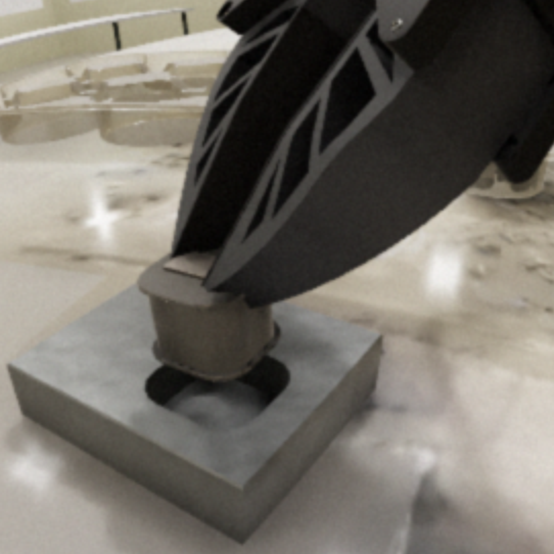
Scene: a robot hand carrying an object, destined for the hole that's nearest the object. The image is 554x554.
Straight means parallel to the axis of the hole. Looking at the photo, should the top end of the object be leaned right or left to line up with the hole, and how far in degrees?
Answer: Right, 4°
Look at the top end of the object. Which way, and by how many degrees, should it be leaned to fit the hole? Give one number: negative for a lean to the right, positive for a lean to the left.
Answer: -4°
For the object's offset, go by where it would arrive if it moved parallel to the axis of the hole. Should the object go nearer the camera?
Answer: Yes
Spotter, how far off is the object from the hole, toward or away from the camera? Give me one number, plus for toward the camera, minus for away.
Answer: -1.5 mm
